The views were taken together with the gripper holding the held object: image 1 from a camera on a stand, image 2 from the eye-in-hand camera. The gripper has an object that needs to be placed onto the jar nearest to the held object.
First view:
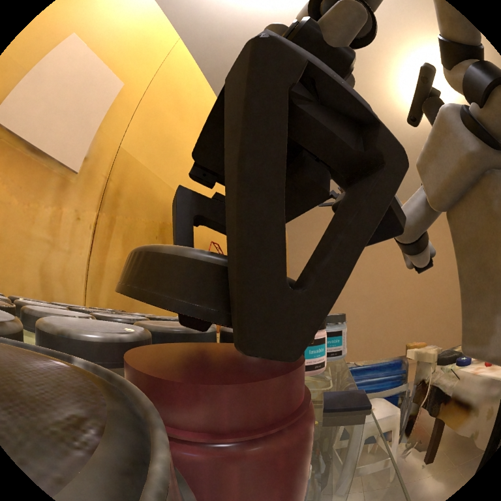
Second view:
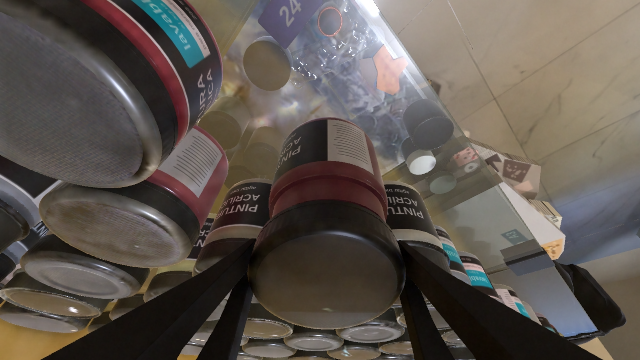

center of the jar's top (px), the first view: (214, 355)
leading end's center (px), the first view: (212, 323)
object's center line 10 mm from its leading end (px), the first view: (219, 296)
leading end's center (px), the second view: (326, 259)
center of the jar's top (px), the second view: (327, 238)
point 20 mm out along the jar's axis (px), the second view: (328, 276)
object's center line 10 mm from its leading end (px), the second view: (326, 277)
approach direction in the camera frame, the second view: [0.02, -0.68, 0.74]
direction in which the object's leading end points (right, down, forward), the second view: [0.02, -0.47, 0.88]
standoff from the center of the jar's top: 12 mm
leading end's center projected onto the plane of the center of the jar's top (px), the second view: (326, 239)
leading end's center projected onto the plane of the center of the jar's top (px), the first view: (212, 355)

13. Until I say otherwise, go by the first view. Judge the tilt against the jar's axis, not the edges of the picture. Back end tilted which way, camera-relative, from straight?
Away from the camera.

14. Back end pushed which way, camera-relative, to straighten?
Toward the camera.

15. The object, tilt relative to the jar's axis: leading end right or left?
left

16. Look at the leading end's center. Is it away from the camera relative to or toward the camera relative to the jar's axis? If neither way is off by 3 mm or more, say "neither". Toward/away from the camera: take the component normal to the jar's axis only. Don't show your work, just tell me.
neither
